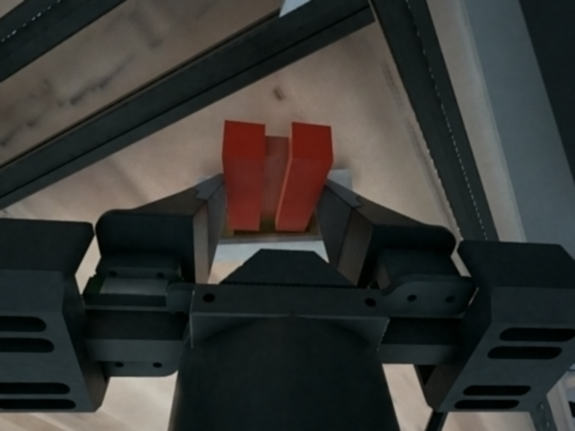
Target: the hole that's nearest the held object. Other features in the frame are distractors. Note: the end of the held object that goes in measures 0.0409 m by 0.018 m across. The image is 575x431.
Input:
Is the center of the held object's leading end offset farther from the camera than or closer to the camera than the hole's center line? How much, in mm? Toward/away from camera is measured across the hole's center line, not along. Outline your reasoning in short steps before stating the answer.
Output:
Leading end at (267, 216), hole at (267, 215)
Gap along the axis ≈ 3.3 mm
Pushed straight in, it lands at (268, 218)
Its miss has a component of 3.6 px closer to the camera
Scale that way ≈ 1.59 px/mm
Offset = 3.6 / 1.59 = 2.3 mm
=> closer, 2.3 mm
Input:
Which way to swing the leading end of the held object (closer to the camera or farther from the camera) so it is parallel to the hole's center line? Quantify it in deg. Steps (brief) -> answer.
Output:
Leading end at (267, 216)
50 mm back along its center line: (275, 163)
If it were straight, that would be at (252, 162)
The difference has a component of 5.1 px closer to the camera
At about 1.87 px/mm, that's 5.1 / 1.87 = 2.7 mm
Its tail end leans asin(2.7 / 50) = 3° that way, so its leading end points farther from the camera
=> closer, 3°
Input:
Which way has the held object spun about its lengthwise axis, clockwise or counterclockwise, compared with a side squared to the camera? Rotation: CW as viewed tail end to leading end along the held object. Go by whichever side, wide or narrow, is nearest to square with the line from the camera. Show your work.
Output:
Across its leading end, its midline runs from (230, 214) to (303, 217)
Square to the camera, that would run from (230, 210) to (303, 221)
So it's rolled about 7° counterclockwise
=> counterclockwise
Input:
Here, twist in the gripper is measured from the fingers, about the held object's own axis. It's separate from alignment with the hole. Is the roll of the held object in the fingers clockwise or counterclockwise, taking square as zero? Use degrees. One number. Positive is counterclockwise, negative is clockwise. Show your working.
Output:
Across its leading end, its midline runs from (230, 214) to (303, 217)
Square in the fingers, that would run from (230, 214) to (303, 217)
So it's rolled about 0°
=> 0
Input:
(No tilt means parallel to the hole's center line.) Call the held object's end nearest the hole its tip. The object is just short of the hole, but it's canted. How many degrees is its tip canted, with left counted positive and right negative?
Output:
+11°
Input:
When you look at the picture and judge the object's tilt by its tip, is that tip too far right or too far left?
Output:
The tip is too far left.
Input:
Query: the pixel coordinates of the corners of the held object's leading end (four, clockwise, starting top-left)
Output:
(231, 199), (303, 203), (303, 232), (229, 229)
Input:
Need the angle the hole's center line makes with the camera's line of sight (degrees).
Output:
29°
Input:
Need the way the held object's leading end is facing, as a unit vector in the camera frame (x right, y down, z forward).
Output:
[-0.11, 0.46, 0.88]
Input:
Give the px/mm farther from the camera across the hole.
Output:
1.6
